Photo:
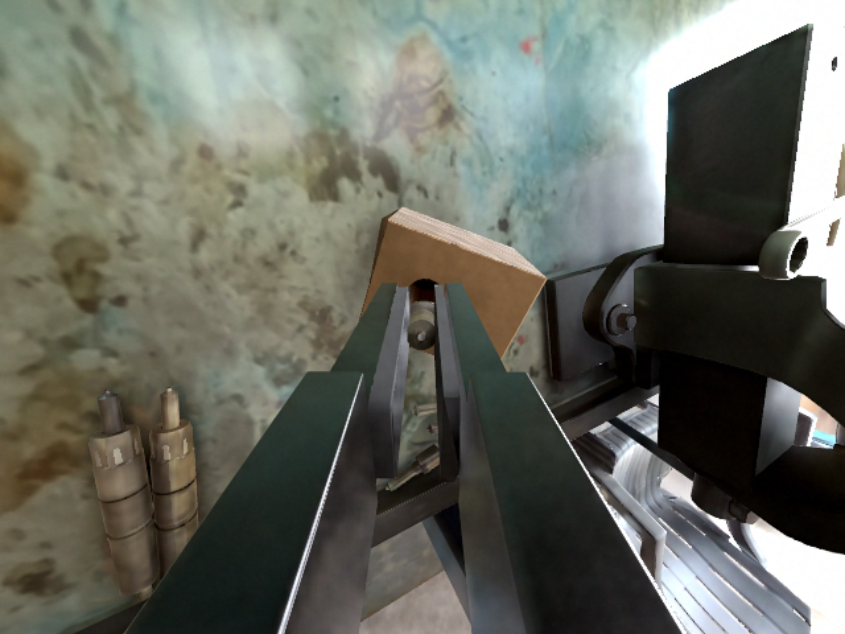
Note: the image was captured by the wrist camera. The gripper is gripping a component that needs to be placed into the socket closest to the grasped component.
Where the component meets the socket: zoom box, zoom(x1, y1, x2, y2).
zoom(320, 230, 560, 470)
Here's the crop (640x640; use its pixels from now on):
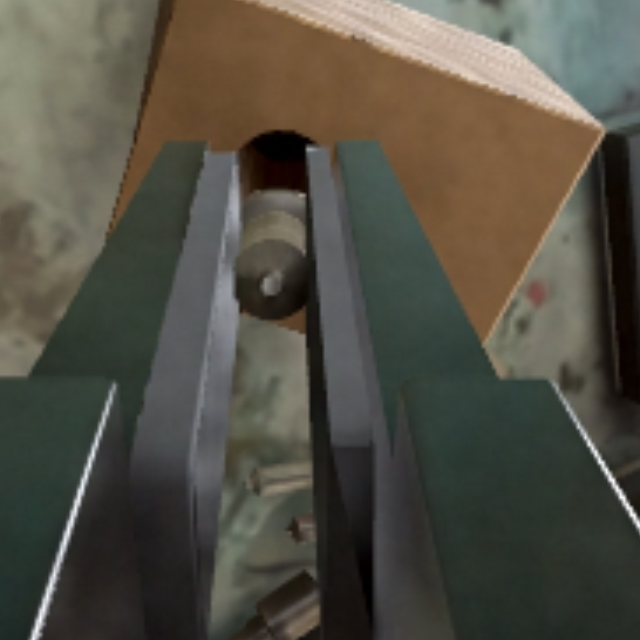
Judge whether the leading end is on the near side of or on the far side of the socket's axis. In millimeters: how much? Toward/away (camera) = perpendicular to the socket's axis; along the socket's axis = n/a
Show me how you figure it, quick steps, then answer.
Leading end at (276, 236), socket at (281, 180)
Gap along the axis ≈ 5.8 mm
Pushed straight in, it lands at (278, 219)
Its miss has a component of 39.2 px to the far side
Scale that way ≈ 6.45 px/mm
Offset = 39.2 / 6.45 = 6.1 mm
Answer: 6.1 mm to the far side
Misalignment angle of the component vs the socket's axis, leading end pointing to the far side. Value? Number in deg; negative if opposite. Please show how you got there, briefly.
Leading end at (276, 236)
30 mm back along its center line: (274, 262)
If it were straight, that would be at (265, 362)
The difference has a component of 89.8 px to the near side
At about 8.49 px/mm, that's 89.8 / 8.49 = 10.6 mm
Its back end leans asin(10.6 / 30) = 21° that way, so its leading end points to the far side
Answer: 21
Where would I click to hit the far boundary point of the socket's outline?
(277, 227)
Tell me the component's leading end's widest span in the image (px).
101
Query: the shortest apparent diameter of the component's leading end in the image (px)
99
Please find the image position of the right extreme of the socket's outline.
(333, 184)
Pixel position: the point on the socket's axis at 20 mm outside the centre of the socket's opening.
(275, 242)
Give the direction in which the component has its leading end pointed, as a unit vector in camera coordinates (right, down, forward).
[0.01, -0.08, 1.00]
